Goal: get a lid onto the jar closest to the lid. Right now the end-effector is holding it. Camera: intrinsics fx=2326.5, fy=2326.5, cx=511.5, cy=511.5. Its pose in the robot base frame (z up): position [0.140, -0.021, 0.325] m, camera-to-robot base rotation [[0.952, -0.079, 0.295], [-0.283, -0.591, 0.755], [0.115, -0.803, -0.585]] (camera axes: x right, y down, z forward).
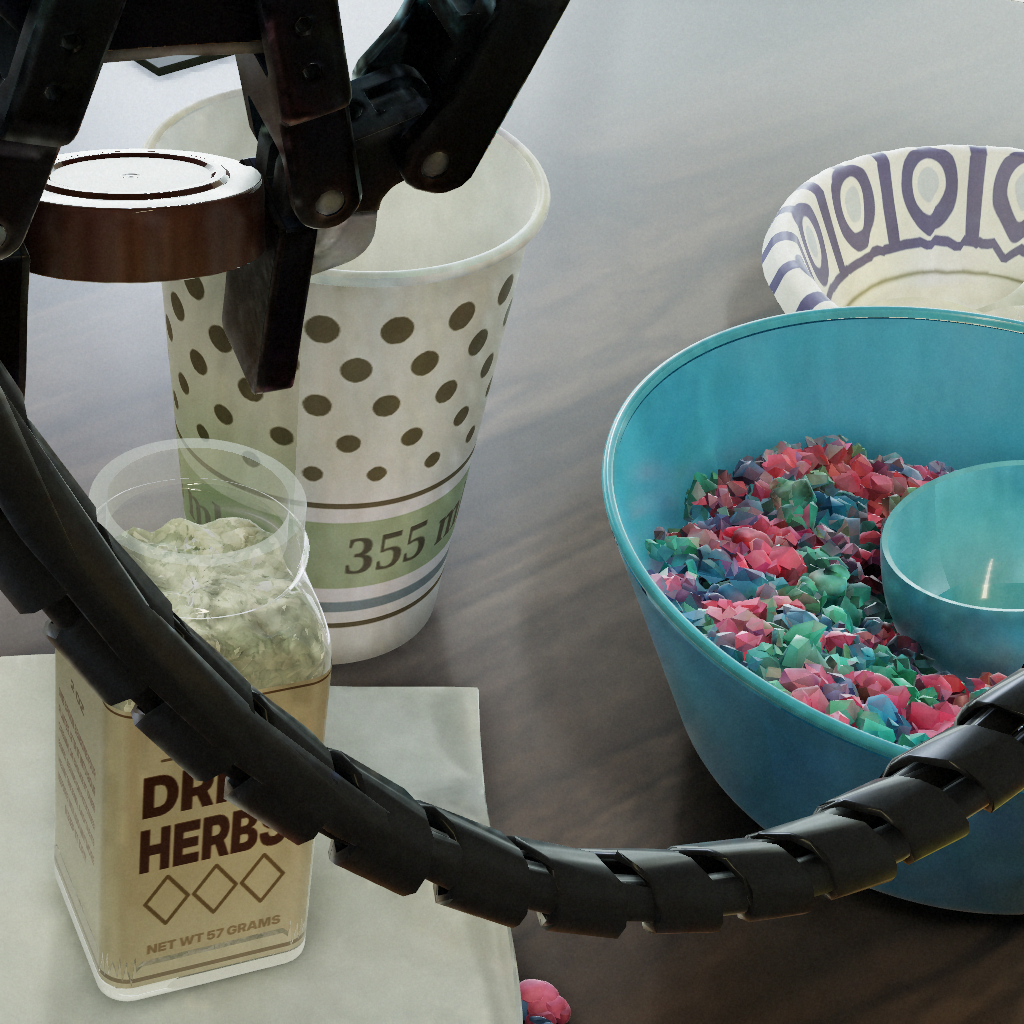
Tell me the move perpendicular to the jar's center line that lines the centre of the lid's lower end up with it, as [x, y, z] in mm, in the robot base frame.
[9.3, -18.1, 0.0]

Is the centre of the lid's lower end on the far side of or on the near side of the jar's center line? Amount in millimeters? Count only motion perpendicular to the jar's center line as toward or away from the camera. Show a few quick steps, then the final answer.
Lower end at (133, 248), jar at (198, 499)
Gap along the axis ≈ 40.7 mm
Pushed straight on, it lands at (128, 444)
Its miss has a component of 52.4 px to the far side
Scale that way ≈ 3.27 px/mm
Offset = 52.4 / 3.27 = 16.0 mm
Answer: far side, 16.0 mm

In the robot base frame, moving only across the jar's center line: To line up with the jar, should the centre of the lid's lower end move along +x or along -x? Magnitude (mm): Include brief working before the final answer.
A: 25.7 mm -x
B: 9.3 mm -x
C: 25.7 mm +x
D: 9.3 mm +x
Move right ≈ 12.6 mm, along [0.98, -0.19, 0.00]
Move to the far side ≈ -16.0 mm, along [0.19, 0.98, 0.00]
x: 12.6 × 0.98 + -16.0 × 0.19 = 9.3 mm
Answer: D

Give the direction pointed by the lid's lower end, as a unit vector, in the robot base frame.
[0.01, -0.27, -0.96]

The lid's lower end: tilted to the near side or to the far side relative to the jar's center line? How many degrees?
near side, 15°

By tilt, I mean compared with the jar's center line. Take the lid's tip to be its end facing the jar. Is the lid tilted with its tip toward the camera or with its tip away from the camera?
It's tilted 15° with its tip toward the camera.

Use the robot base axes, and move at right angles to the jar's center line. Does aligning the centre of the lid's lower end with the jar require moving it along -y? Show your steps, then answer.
Move right ≈ 12.6 mm, along [0.98, -0.19, 0.00]
Move to the far side ≈ -16.0 mm, along [0.19, 0.98, 0.00]
y: 12.6 × -0.19 + -16.0 × 0.98 = -18.1 mm
Answer: yes

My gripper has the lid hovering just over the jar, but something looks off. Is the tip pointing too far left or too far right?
Too far right.

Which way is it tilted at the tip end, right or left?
right

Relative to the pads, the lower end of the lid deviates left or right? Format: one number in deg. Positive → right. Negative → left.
-1

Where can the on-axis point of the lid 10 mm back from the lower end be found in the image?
(131, 190)

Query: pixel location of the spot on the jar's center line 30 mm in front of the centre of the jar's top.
(205, 355)

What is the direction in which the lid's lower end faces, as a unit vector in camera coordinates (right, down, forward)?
[-0.02, 0.93, 0.37]

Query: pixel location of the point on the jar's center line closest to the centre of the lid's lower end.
(207, 300)

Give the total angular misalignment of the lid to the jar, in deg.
15°
